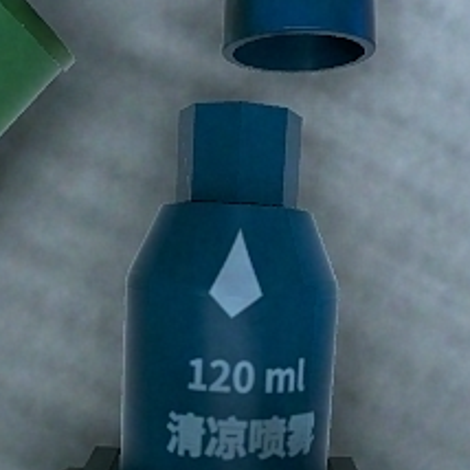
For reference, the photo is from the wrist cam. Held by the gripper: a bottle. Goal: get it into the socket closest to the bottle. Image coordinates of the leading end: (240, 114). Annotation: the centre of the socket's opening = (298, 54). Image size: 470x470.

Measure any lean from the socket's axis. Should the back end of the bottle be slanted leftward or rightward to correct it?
It should be slanted rightward.
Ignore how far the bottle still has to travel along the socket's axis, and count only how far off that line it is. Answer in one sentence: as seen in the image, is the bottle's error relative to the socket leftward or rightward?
Its error is leftward.
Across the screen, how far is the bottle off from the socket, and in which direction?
10.9 mm to the left
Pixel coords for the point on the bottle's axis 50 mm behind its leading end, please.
(228, 371)
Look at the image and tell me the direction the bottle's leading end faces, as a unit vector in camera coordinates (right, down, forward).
[0.05, -0.99, -0.14]
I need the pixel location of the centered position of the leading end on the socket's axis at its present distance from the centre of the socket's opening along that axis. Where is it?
(297, 114)
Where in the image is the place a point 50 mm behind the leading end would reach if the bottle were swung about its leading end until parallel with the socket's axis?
(241, 371)
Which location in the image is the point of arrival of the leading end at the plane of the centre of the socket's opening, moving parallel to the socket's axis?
(240, 54)
